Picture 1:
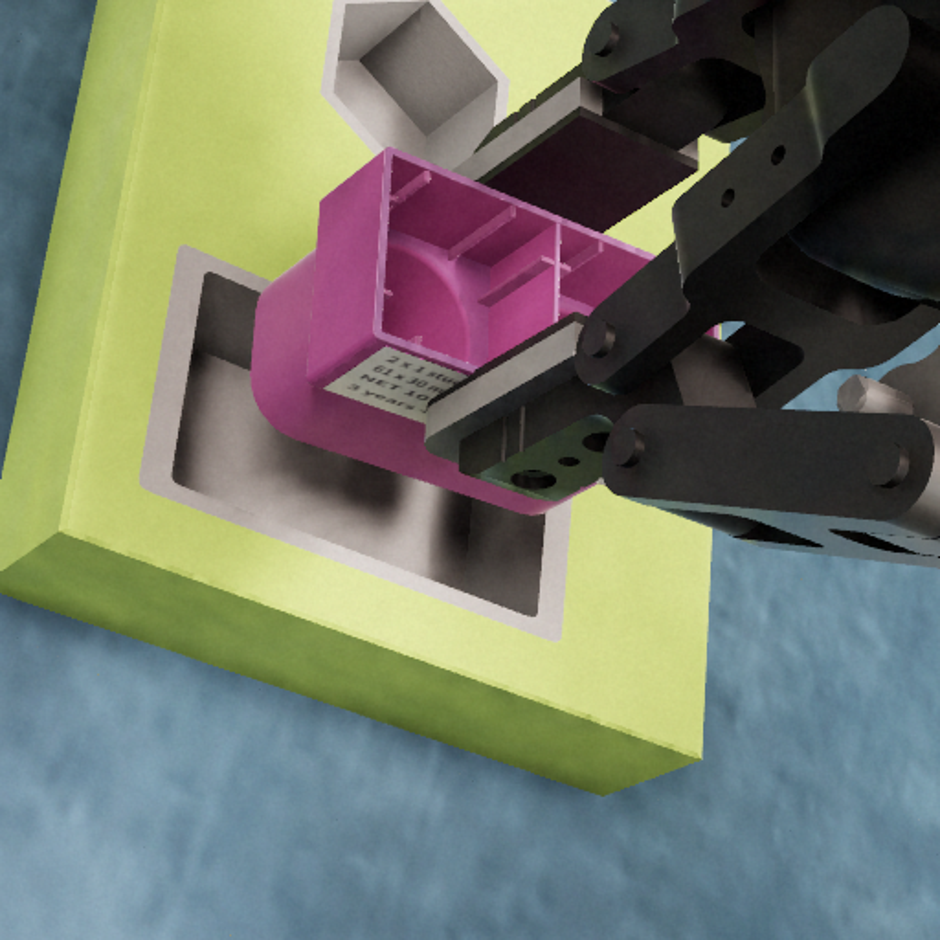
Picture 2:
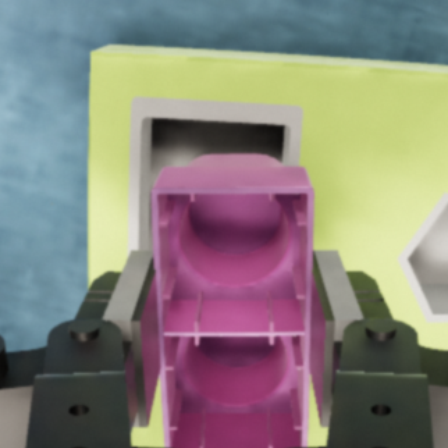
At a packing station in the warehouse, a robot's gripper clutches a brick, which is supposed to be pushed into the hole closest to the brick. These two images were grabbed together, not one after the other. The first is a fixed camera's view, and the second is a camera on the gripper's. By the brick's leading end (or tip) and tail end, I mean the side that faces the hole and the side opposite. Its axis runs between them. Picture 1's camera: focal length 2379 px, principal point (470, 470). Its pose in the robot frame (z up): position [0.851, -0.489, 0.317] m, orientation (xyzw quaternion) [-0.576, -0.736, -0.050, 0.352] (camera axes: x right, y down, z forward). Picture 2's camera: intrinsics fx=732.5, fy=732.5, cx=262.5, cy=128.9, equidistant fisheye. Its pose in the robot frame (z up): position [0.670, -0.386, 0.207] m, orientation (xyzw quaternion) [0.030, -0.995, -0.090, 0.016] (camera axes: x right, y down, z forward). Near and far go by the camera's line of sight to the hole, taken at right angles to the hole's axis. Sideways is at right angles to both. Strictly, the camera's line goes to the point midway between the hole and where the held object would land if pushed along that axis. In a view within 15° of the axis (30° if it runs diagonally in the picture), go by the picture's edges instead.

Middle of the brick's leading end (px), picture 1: (413, 398)
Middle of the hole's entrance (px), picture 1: (374, 448)
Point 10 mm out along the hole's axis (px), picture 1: (409, 426)
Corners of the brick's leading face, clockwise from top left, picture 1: (258, 263), (565, 376), (561, 528), (244, 424)
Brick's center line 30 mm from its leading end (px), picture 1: (525, 327)
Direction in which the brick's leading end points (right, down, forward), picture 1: [-0.57, 0.33, 0.75]
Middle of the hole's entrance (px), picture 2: (209, 250)
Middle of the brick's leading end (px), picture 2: (235, 268)
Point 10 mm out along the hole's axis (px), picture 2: (208, 264)
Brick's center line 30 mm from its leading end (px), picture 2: (234, 318)
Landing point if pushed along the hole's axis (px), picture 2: (236, 259)
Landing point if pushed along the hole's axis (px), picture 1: (389, 414)

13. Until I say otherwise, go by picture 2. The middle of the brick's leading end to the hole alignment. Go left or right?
Left

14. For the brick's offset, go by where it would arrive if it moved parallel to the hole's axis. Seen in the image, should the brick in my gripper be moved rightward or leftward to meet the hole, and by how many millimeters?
Leftward, 7.0 mm

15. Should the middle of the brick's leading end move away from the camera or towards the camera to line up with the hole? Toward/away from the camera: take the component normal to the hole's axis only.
Towards

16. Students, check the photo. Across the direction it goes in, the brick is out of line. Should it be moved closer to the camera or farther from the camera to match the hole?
Closer

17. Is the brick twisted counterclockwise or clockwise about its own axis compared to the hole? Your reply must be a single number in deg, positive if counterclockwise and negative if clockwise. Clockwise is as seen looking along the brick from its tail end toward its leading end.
4

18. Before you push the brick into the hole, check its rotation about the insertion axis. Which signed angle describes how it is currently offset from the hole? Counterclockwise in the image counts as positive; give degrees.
+4°

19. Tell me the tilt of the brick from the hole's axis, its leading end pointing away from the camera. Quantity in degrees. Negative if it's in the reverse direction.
0

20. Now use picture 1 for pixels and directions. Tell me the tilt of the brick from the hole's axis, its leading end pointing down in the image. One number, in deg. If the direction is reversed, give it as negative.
0
